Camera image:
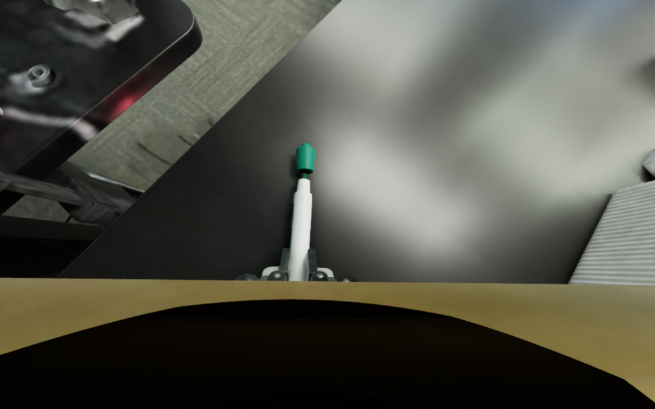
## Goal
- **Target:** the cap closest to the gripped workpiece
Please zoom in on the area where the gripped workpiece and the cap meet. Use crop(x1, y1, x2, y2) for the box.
crop(260, 140, 360, 240)
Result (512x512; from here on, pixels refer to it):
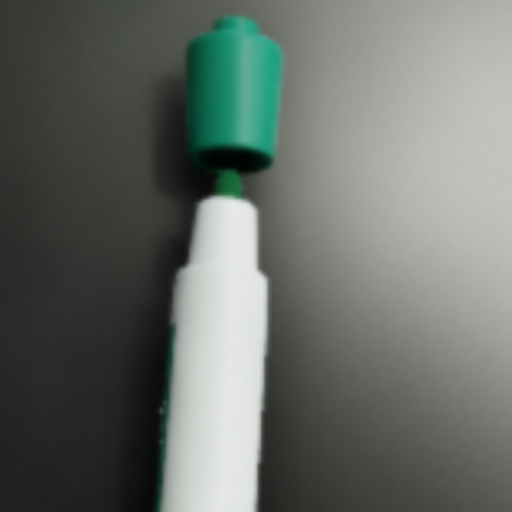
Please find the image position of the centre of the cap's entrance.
(230, 160)
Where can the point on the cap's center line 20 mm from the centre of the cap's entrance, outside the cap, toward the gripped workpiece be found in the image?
(225, 260)
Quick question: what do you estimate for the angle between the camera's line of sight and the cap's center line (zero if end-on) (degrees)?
70
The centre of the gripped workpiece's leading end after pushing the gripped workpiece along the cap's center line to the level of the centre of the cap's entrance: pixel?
(229, 160)
